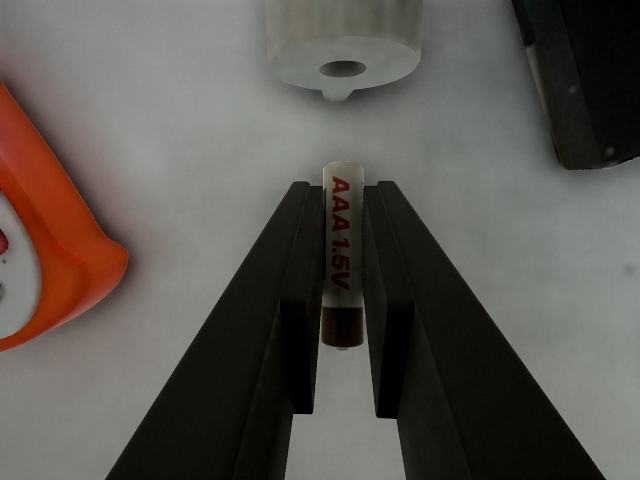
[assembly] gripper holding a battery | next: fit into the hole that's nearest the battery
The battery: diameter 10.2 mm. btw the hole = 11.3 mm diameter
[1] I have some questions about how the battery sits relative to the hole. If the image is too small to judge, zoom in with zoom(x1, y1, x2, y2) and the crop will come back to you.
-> zoom(130, 40, 490, 400)
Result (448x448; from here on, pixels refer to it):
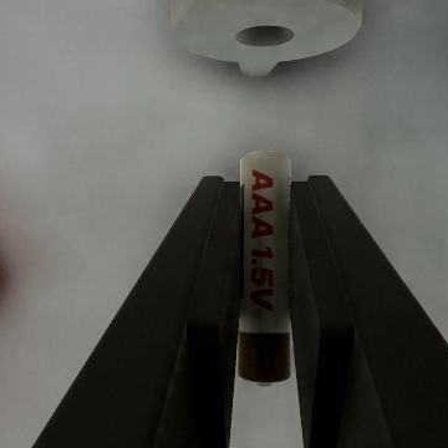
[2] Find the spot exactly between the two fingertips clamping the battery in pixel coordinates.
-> (264, 233)
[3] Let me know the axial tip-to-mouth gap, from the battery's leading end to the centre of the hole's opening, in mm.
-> 22.7 mm
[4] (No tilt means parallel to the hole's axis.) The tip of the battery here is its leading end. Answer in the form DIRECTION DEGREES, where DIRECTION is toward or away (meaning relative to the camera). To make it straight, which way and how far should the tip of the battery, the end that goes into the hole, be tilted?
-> toward 19
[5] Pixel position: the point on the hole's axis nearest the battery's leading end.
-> (264, 158)
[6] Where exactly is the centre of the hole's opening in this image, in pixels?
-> (264, 36)
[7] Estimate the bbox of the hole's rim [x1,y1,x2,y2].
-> [235, 25, 294, 46]
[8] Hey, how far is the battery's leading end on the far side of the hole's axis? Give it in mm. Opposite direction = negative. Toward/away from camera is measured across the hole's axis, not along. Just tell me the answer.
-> 0.5
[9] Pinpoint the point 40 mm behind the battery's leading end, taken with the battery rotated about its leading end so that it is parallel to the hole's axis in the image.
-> (264, 341)
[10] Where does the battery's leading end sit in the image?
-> (265, 158)
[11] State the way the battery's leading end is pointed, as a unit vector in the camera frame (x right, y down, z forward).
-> [0.01, -0.99, 0.13]
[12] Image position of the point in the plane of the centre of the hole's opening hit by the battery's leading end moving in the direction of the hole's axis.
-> (265, 37)
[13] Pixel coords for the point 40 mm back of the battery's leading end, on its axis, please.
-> (264, 360)
